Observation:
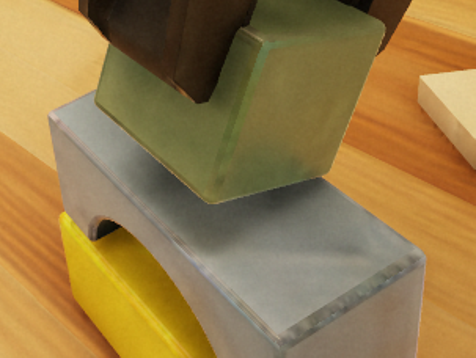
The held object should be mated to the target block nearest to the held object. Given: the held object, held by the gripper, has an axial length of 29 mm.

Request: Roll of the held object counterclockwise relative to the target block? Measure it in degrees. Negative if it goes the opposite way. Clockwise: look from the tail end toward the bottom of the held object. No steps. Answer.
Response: 3
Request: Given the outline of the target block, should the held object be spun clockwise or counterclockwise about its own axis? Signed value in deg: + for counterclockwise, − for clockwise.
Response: -3
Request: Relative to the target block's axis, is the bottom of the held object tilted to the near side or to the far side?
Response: Near side
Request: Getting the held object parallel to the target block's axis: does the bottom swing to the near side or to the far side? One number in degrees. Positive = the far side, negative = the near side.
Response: 13
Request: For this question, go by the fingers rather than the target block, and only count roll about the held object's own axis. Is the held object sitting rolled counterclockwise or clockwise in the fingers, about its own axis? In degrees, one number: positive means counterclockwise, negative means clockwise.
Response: -1
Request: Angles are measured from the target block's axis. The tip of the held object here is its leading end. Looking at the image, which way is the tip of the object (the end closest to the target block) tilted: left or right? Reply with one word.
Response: left
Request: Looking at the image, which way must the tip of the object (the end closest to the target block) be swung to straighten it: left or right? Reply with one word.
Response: right
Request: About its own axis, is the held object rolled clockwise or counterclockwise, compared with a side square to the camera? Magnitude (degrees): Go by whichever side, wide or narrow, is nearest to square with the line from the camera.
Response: Clockwise, 35 degrees
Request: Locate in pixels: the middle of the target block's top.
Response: (206, 169)
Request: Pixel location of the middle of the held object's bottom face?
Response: (205, 139)
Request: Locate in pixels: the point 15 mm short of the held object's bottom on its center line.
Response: (229, 65)
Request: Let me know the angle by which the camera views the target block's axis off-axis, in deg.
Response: 44 degrees
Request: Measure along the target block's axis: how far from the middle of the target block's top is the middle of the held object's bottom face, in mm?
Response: 7.4 mm
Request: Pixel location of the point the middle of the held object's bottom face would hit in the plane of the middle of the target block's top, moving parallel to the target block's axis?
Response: (207, 170)
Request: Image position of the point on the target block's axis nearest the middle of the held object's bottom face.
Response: (203, 138)
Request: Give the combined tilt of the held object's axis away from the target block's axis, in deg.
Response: 22 degrees
